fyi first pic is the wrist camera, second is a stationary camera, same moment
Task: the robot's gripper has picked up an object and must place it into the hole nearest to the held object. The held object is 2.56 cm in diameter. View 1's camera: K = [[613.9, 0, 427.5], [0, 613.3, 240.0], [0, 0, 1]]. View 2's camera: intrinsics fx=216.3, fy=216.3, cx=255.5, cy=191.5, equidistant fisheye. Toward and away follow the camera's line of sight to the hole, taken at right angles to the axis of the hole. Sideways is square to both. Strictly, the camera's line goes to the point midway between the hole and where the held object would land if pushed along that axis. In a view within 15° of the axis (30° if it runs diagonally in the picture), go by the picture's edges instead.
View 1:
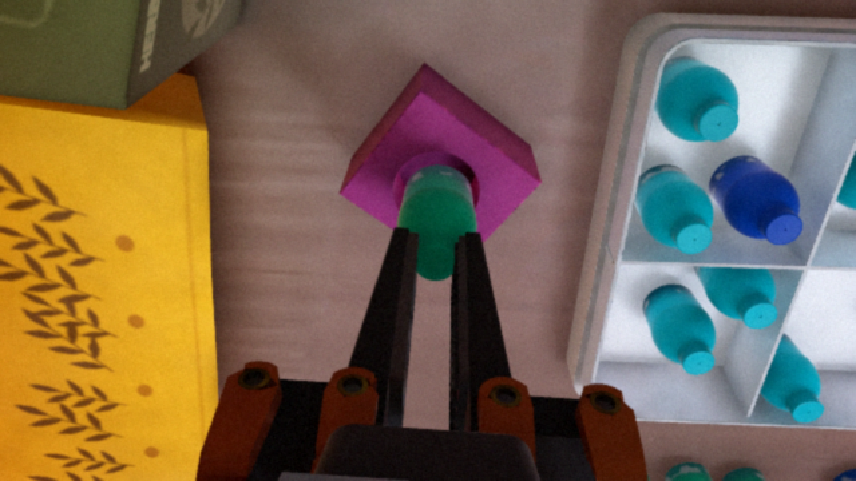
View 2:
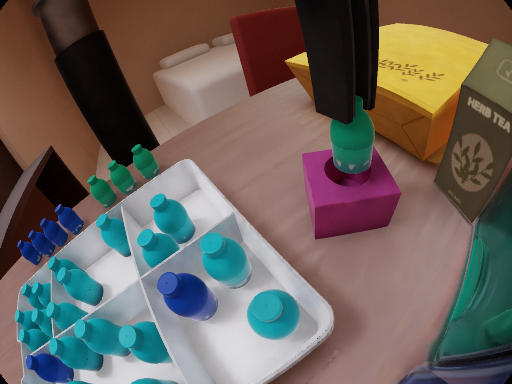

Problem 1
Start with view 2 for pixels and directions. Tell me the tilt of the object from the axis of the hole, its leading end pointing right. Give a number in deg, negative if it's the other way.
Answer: +4

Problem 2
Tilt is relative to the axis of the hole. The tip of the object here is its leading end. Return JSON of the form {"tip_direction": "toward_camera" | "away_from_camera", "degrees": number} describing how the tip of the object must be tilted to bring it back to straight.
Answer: {"tip_direction": "away_from_camera", "degrees": 2}

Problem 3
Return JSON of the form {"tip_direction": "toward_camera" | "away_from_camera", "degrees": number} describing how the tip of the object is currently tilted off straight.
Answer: {"tip_direction": "toward_camera", "degrees": 2}

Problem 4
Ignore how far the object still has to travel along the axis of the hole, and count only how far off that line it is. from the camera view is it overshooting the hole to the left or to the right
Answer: to the right

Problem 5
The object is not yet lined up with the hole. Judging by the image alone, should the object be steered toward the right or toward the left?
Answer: Toward the left

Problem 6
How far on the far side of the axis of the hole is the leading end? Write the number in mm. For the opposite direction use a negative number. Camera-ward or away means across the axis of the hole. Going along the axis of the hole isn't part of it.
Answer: -2

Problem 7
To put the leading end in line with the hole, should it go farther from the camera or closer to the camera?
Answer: farther
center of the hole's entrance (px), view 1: (436,192)
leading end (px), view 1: (438,193)
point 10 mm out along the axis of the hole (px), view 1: (435,204)
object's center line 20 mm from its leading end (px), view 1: (436,225)
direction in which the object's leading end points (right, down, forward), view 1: [0.04, -0.57, 0.82]
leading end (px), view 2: (352,162)
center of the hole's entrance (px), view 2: (348,168)
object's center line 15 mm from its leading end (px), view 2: (352,141)
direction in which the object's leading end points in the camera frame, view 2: [0.26, 0.71, 0.66]
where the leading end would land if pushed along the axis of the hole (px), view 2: (351,171)
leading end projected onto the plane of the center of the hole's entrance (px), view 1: (438,184)
